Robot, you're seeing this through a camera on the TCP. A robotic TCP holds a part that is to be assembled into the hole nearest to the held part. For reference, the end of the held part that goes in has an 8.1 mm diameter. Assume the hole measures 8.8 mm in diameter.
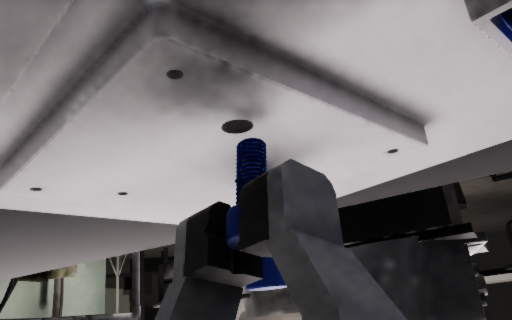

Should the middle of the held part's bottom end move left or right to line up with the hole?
Left
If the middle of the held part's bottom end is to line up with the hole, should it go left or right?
Left
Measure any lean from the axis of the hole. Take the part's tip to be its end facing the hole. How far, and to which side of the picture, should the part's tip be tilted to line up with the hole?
5° to the left
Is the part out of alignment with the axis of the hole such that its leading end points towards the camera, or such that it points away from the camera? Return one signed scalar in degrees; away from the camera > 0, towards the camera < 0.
11
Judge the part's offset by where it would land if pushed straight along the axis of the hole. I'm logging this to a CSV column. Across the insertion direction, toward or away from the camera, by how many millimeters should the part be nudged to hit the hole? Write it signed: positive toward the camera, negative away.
-1.8
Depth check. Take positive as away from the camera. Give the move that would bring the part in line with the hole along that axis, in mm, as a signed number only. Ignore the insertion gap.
+1.8
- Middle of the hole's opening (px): (237, 127)
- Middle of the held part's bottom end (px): (251, 145)
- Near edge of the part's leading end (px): (250, 136)
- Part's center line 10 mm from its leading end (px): (251, 177)
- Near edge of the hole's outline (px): (236, 120)
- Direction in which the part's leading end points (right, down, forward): [-0.01, -0.85, 0.52]
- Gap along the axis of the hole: 6.7 mm
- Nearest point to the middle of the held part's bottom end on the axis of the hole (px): (239, 148)
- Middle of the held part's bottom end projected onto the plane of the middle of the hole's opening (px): (249, 123)
